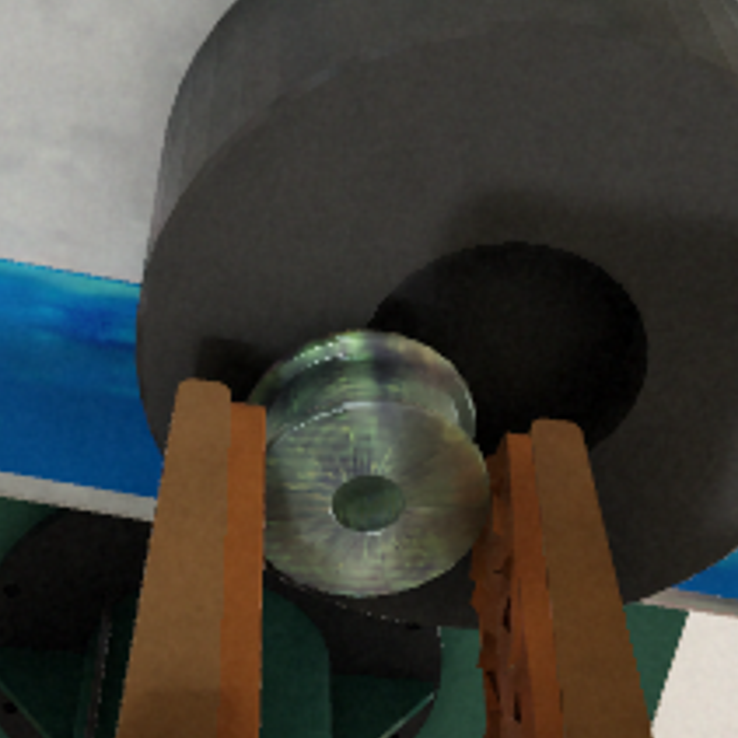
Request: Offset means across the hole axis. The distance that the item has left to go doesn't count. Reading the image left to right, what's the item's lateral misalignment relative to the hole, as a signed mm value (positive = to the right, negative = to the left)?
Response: -13.0 mm

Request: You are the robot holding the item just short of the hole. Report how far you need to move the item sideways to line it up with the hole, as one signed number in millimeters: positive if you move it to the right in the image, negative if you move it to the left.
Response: +13.0 mm

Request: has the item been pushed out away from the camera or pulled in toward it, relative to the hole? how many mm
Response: pushed out away from the camera, 3.9 mm

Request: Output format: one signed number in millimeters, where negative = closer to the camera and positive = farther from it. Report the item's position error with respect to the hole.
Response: 3.9

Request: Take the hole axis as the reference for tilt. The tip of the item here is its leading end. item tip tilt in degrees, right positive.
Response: -3
